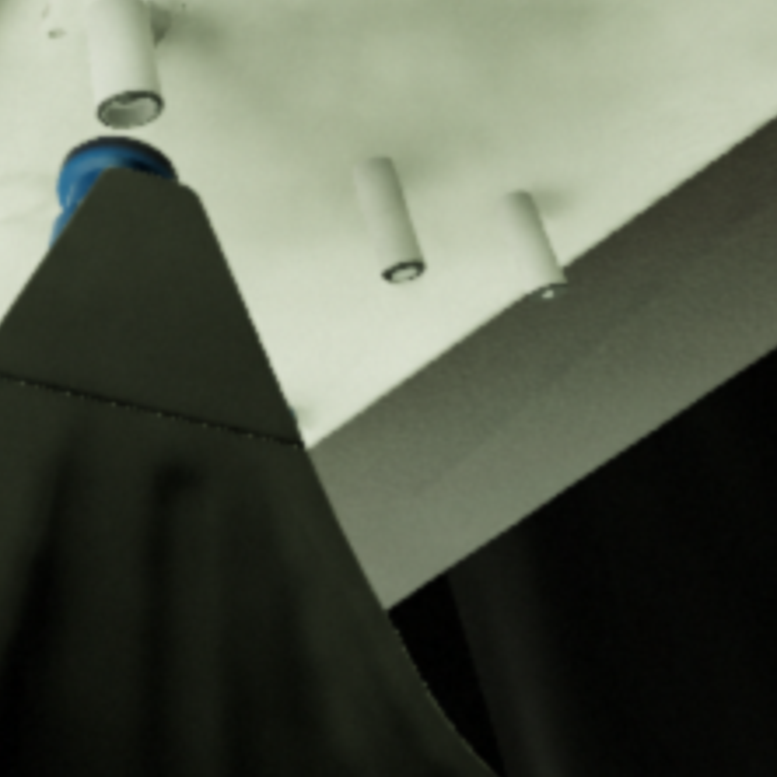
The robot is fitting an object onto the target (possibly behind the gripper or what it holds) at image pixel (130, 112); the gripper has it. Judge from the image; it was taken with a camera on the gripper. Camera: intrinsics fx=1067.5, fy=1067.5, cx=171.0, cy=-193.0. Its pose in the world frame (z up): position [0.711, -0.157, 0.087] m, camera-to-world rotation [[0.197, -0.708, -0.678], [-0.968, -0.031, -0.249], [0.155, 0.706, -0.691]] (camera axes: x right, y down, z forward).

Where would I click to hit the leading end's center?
[119, 177]

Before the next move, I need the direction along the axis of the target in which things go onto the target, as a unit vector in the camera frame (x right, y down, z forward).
[-0.16, -0.71, 0.69]

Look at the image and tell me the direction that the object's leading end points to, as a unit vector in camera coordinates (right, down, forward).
[0.08, -0.46, 0.88]

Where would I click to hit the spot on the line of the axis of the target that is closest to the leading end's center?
[137, 163]

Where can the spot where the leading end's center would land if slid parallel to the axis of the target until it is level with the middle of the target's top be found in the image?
[113, 126]

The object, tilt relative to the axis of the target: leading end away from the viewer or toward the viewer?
Away

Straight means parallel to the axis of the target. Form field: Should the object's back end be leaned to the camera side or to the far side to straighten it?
The back end should be leaned 19° to the far side.

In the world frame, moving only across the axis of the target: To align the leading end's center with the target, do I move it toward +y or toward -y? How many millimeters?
-y, 1.7 mm

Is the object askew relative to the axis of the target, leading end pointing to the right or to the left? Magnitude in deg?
Right, 13°

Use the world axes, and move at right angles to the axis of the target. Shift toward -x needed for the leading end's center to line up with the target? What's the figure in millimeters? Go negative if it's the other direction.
-3.1

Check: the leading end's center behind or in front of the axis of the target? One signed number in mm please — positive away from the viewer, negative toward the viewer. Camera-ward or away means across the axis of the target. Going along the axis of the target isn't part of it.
2.6

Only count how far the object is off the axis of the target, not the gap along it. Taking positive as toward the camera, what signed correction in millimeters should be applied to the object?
+2.6 mm

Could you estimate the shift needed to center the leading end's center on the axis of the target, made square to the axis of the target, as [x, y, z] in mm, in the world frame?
[3.1, -1.7, 0.0]

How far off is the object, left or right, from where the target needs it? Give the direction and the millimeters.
2.3 mm left

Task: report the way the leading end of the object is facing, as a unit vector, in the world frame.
[-0.25, -0.28, -0.92]

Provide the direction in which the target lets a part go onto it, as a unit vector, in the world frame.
[0.00, 0.00, -1.00]
